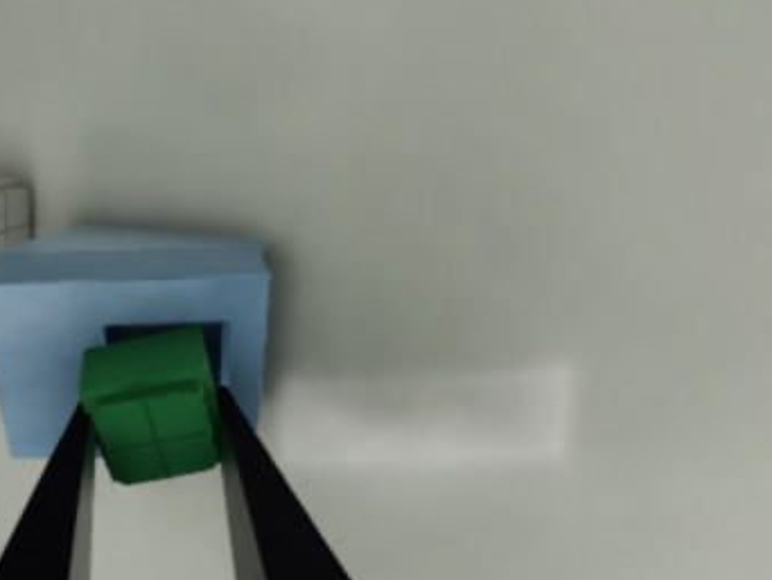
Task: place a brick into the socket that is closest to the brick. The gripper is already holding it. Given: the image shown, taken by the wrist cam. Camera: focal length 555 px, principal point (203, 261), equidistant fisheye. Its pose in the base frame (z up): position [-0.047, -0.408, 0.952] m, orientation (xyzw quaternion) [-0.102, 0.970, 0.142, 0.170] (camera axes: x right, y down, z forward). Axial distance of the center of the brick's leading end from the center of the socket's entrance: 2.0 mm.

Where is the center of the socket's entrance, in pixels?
(166, 377)

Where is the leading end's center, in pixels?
(154, 385)

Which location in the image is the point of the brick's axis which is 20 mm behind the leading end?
(156, 431)

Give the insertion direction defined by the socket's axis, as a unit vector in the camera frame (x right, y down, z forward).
[-0.11, -0.39, 0.91]

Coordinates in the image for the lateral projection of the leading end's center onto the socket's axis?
(167, 381)

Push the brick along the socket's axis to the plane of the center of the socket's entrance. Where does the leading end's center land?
(154, 381)

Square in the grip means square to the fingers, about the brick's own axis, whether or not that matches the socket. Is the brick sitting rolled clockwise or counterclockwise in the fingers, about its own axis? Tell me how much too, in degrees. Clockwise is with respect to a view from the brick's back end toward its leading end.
counterclockwise, 13°

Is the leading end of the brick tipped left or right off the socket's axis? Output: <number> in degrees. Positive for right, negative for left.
0

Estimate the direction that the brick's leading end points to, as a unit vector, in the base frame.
[0.47, -0.06, -0.88]

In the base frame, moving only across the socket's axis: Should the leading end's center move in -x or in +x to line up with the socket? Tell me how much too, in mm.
-x, 3 mm

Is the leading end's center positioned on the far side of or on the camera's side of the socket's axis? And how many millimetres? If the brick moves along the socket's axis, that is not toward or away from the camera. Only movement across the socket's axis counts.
far side, 1 mm

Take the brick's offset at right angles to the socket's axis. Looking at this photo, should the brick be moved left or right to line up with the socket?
It should be moved right.

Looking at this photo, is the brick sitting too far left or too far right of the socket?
It's sitting too far left.

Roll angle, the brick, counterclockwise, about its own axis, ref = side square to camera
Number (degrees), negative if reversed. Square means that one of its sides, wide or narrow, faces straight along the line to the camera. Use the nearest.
11

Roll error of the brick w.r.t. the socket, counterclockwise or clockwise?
counterclockwise
